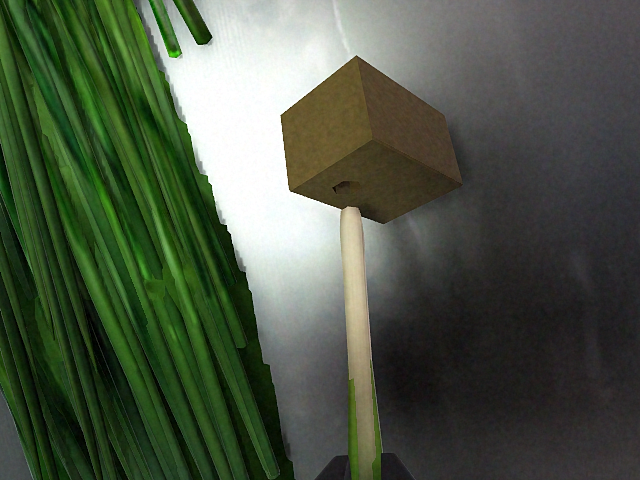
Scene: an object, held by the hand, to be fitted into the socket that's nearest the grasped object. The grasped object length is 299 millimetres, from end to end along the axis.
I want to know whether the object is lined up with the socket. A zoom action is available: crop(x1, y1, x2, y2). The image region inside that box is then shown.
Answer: crop(240, 150, 430, 340)
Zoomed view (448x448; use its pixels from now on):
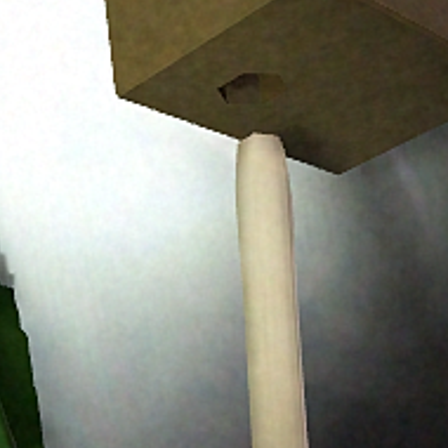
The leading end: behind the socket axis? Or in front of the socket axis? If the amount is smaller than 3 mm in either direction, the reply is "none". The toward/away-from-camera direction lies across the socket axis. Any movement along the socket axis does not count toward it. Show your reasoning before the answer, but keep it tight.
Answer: Leading end at (260, 138), socket at (252, 89)
Gap along the axis ≈ 7.1 mm
Pushed straight in, it lands at (251, 88)
Its miss has a component of 0.8 px toward the viewer
Scale that way ≈ 3.78 px/mm
Offset = 0.8 / 3.78 = 0.2 mm
So: none
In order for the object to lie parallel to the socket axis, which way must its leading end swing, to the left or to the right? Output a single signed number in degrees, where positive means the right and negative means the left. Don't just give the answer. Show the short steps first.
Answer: Leading end at (260, 138)
30 mm back along its center line: (274, 356)
If it were straight, that would be at (299, 372)
The difference has a component of 21.3 px to the left
At about 8.95 px/mm, that's 21.3 / 8.95 = 2.4 mm
Its rear end leans asin(2.4 / 30) = 5° that way, so its leading end points to the right
So: -5
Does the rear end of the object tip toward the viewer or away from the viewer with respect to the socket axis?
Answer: toward
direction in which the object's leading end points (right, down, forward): [-0.02, -0.83, 0.55]
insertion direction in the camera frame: [-0.12, -0.91, 0.39]
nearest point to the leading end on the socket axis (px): (261, 139)
